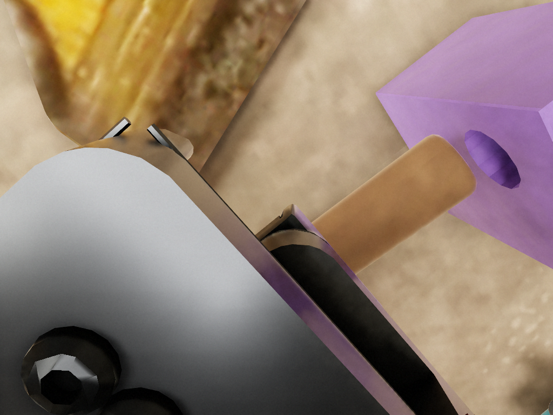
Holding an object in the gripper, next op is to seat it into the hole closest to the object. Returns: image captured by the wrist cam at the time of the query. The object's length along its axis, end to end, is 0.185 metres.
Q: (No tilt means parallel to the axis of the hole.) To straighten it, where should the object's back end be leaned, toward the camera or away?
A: It should be leaned toward the camera.

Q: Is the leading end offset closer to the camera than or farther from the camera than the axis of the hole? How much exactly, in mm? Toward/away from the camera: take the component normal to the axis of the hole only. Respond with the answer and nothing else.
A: 6.4 mm closer

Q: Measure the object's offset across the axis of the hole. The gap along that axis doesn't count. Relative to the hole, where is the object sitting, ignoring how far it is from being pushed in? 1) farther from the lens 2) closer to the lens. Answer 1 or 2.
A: 2

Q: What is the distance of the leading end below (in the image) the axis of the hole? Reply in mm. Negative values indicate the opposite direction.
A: -5.4
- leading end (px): (458, 158)
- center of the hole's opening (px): (491, 159)
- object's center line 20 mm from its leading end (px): (393, 204)
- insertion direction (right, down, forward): [0.79, -0.61, -0.03]
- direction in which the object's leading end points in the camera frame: [0.78, -0.59, -0.22]
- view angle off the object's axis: 81°
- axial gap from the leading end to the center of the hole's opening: 8.6 mm
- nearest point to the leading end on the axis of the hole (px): (465, 179)
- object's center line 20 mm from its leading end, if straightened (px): (396, 205)
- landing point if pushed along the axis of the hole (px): (485, 137)
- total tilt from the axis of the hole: 11°
